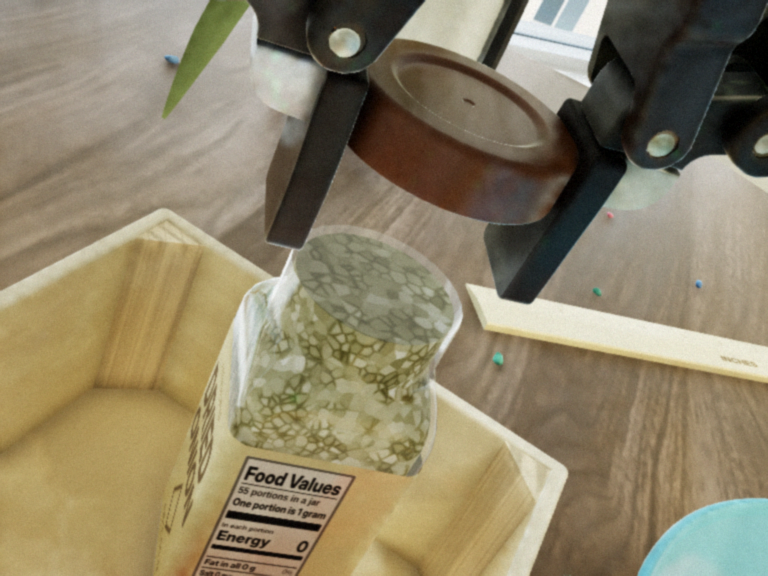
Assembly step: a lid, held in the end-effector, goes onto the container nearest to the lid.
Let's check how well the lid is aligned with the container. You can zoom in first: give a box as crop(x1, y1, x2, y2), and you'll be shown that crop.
crop(230, 0, 600, 370)
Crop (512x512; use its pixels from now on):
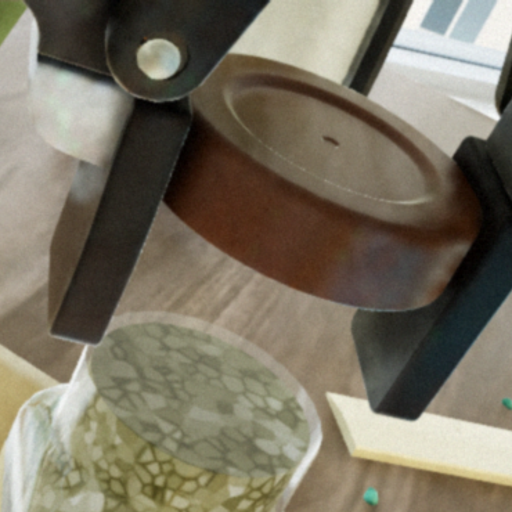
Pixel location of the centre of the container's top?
(207, 388)
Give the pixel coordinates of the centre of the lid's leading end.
(295, 210)
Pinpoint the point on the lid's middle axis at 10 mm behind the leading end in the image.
(327, 146)
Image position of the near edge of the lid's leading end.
(260, 278)
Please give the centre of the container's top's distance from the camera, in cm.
16.7 cm
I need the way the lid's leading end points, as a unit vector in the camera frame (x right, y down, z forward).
[-0.39, 0.74, 0.55]
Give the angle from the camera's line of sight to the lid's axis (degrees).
67
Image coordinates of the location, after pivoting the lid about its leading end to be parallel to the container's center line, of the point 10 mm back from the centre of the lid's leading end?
(327, 146)
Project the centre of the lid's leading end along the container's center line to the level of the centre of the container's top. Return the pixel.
(216, 367)
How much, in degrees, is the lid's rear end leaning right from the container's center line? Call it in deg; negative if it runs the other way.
0
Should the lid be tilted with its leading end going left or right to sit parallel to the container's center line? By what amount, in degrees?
0 degrees
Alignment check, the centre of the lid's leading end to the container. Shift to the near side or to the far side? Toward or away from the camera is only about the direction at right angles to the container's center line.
Near side
